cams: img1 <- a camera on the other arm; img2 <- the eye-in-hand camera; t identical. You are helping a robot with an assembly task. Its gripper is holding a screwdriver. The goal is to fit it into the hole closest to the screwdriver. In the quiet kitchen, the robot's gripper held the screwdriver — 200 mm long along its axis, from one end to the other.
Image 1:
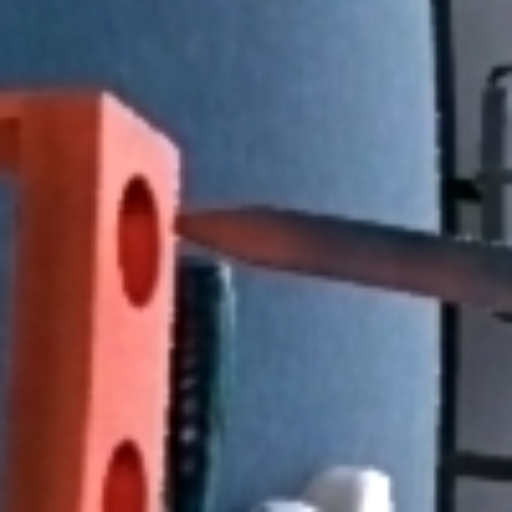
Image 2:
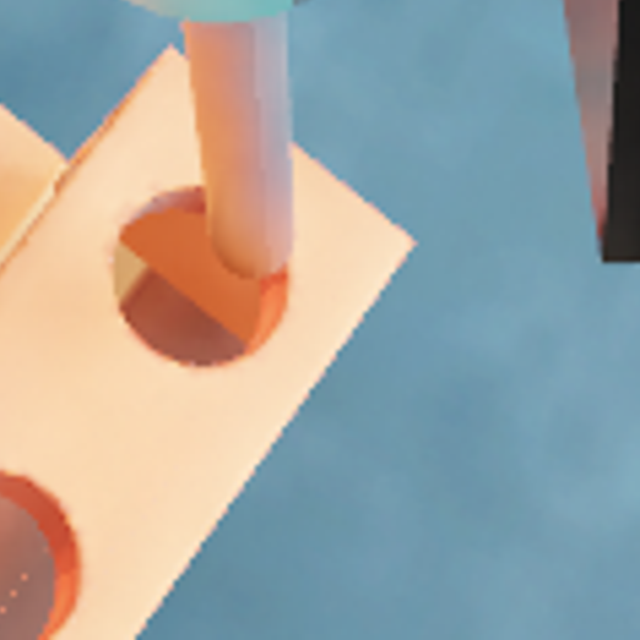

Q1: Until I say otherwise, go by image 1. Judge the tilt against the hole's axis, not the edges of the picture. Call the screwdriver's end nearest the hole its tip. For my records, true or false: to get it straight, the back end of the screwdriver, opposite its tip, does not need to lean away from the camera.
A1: False
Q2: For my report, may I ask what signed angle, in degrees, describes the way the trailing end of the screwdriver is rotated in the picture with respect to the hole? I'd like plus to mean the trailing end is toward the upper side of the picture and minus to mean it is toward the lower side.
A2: -6°
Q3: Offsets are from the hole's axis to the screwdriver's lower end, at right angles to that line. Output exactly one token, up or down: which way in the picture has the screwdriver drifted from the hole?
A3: up
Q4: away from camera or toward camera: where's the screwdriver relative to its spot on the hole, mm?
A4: away from camera, 2.8 mm
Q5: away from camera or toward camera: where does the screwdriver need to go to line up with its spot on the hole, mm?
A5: toward camera, 2.8 mm
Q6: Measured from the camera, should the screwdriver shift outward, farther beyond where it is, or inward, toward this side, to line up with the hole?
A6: Inward
